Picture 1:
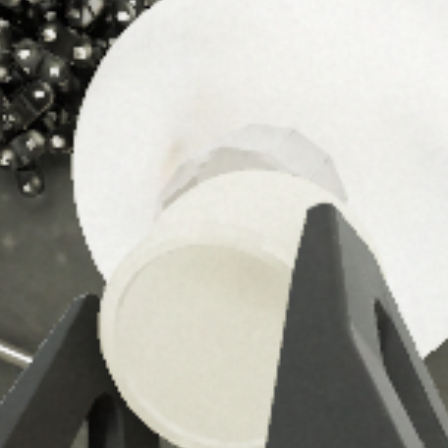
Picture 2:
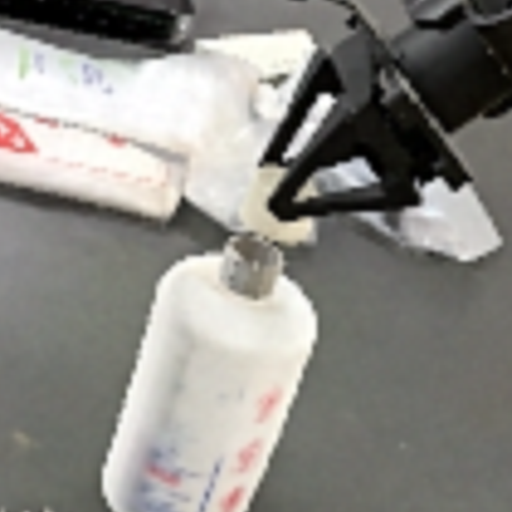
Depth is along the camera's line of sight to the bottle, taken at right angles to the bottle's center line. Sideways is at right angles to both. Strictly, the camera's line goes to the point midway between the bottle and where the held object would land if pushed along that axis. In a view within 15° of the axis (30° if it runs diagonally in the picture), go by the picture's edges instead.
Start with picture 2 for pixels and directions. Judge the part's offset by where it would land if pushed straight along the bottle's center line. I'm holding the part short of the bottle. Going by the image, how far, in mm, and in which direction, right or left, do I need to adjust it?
4.6 mm, left
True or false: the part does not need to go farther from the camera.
True
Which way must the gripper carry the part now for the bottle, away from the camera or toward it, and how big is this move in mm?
Toward the camera, 8.4 mm.
